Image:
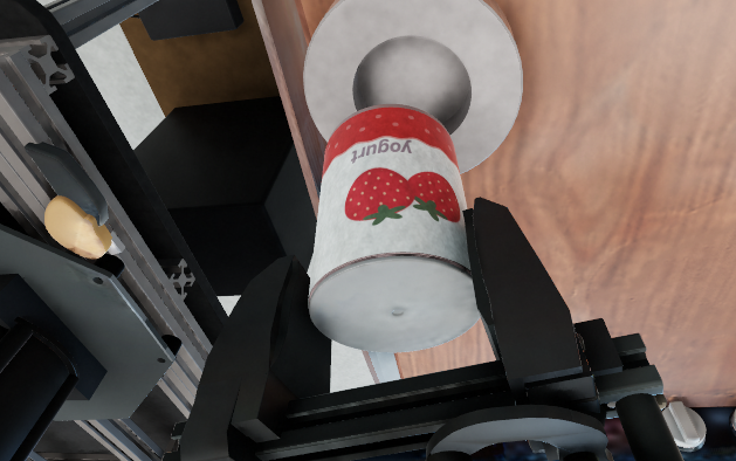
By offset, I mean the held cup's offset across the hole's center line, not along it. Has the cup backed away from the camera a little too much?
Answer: Yes

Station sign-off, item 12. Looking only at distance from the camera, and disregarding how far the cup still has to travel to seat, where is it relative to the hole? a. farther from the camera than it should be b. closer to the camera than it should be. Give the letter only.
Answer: a

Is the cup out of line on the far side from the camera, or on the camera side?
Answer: On the far side from the camera, 8.5 mm.

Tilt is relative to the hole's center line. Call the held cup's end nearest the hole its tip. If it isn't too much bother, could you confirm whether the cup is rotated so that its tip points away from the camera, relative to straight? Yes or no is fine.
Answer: No

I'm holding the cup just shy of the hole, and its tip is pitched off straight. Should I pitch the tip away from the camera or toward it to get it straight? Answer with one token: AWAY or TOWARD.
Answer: AWAY

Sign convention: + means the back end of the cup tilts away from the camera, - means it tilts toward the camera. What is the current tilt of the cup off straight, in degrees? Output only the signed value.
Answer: +6

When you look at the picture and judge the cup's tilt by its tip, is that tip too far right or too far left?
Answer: The tip is too far left.

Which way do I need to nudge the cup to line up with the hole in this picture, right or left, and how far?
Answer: Right, 4.3 mm

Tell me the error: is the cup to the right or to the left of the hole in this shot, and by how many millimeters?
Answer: To the left, 4.3 millimeters
